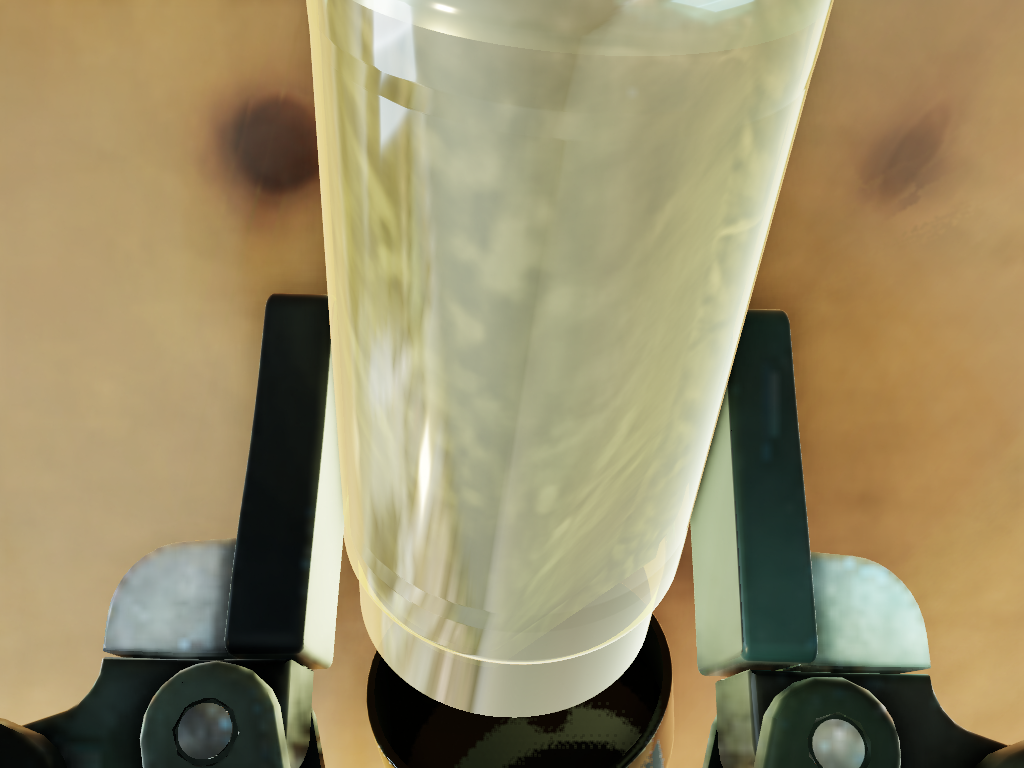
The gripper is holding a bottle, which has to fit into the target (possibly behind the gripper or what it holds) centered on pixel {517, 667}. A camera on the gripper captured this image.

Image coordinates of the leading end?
(506, 585)
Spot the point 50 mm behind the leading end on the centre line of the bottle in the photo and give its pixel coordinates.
(536, 283)
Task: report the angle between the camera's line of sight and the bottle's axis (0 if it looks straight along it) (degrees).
38°
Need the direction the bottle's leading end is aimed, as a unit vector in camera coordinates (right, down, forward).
[-0.07, 0.76, 0.64]
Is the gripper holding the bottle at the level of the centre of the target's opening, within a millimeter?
no
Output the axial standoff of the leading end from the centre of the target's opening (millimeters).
14 mm
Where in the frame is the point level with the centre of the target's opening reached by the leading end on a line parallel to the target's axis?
(518, 652)
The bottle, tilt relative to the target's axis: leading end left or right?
left
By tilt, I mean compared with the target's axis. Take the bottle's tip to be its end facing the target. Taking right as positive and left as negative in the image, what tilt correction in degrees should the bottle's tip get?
10°
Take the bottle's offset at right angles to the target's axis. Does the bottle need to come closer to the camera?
Yes.
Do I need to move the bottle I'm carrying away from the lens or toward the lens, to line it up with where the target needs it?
I need to move it toward the lens.
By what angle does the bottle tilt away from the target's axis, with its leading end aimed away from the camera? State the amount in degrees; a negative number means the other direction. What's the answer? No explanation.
7
